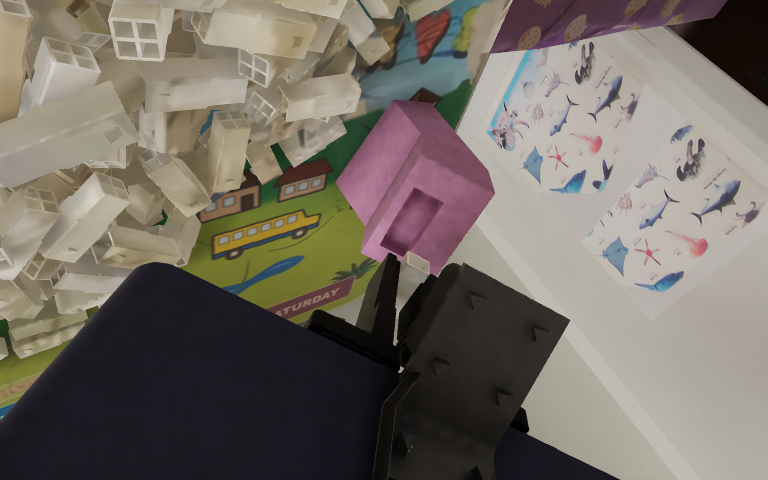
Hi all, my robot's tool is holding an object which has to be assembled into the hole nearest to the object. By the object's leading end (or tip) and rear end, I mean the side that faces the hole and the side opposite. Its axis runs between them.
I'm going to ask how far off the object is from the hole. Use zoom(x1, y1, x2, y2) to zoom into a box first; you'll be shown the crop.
zoom(320, 150, 510, 340)
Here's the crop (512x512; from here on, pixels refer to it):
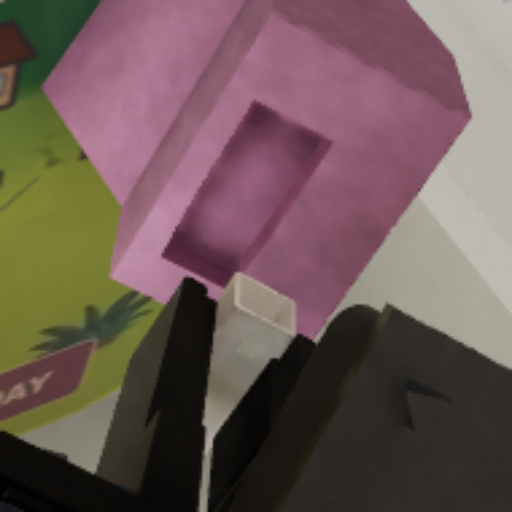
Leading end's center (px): [219, 353]
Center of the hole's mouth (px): [243, 200]
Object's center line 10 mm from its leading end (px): [216, 392]
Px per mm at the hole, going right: 6.6
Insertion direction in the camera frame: [0.05, -0.48, 0.87]
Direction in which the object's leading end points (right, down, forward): [0.07, -0.47, 0.88]
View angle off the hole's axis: 27°
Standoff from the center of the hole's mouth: 20.7 mm
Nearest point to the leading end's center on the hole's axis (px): [241, 268]
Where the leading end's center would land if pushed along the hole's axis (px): [222, 279]
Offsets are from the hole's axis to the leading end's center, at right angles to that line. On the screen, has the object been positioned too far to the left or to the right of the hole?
It has been positioned too far to the left.
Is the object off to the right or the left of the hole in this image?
The left
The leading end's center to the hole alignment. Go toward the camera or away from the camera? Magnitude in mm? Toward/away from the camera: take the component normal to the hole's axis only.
Toward, 14.1 mm
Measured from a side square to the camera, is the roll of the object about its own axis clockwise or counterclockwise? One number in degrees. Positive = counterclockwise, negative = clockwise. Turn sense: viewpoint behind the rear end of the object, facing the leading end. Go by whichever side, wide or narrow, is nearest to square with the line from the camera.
-27
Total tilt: 1°
